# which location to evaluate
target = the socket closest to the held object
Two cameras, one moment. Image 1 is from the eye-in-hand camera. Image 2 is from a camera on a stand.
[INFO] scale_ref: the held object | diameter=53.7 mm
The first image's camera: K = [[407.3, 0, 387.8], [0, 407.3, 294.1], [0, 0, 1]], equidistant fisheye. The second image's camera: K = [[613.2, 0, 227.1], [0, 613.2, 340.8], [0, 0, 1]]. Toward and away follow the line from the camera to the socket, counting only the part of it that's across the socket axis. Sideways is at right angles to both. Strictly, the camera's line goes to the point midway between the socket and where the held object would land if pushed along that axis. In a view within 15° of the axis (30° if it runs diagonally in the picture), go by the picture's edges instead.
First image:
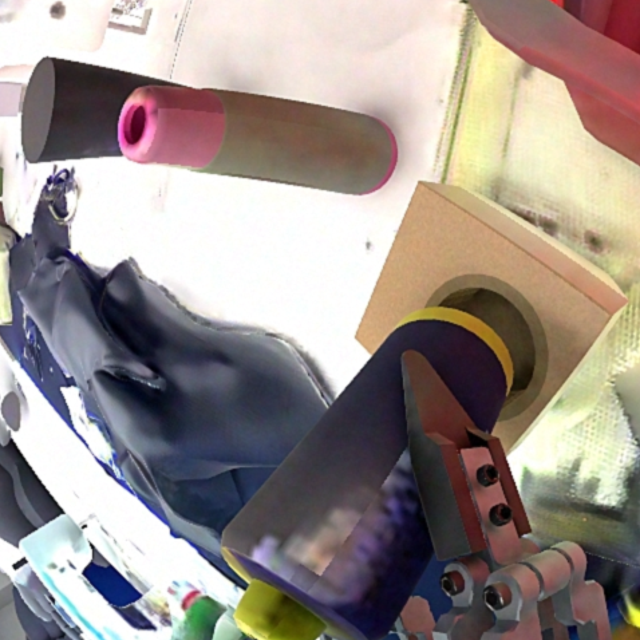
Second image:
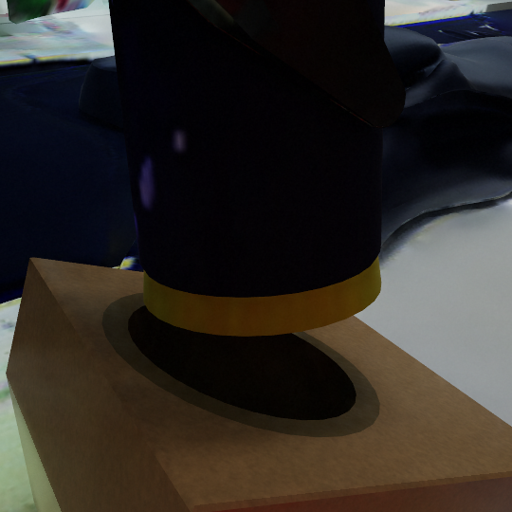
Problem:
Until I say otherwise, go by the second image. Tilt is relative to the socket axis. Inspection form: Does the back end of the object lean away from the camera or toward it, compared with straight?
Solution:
The back end leans 8° toward the camera.

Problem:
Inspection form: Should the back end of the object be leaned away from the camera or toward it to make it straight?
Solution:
The back end should be leaned 8° away from the camera.

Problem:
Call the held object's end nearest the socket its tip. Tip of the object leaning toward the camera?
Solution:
No

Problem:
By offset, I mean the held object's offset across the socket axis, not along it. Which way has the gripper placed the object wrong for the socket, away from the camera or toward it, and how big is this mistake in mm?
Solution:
Away from the camera, 5 mm.

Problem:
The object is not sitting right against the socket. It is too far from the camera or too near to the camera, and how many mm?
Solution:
Too far from the camera, by 5 mm.

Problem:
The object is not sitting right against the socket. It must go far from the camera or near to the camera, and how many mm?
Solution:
Near to the camera, by 5 mm.

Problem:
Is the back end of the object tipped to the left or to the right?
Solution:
left

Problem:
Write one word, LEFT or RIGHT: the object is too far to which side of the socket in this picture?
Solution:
LEFT
